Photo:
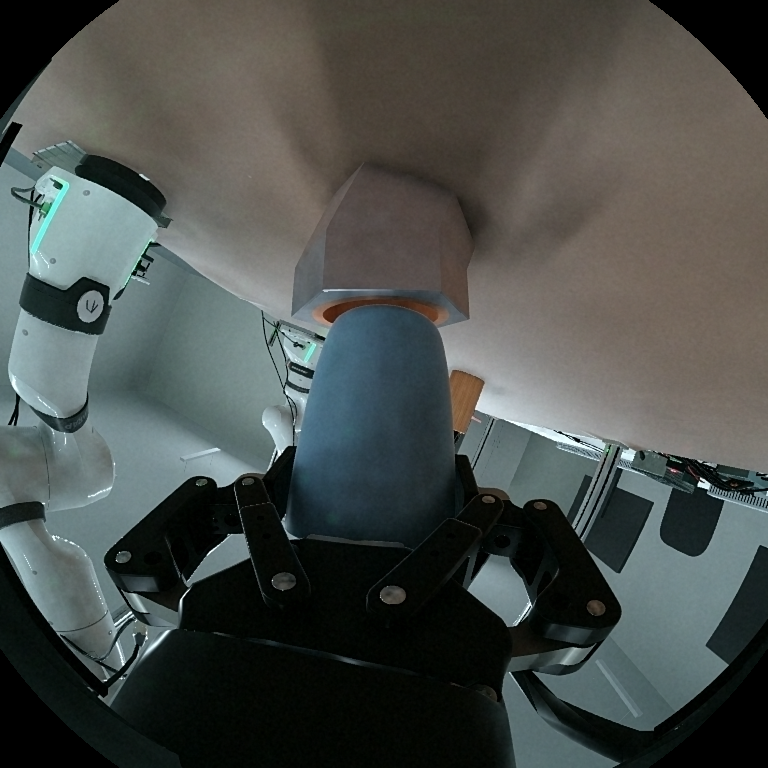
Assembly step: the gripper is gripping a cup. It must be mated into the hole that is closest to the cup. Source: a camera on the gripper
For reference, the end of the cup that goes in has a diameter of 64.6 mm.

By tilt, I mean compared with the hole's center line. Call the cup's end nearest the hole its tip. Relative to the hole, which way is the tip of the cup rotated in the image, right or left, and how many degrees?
Right, 4.1 degrees

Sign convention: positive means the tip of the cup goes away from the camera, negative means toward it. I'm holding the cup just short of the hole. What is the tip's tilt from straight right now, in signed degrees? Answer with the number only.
12.6

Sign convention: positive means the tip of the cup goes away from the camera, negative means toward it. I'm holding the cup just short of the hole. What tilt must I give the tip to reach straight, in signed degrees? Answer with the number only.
-12.6

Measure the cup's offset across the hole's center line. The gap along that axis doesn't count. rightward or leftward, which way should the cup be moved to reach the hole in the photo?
leftward

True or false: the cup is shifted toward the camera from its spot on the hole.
True
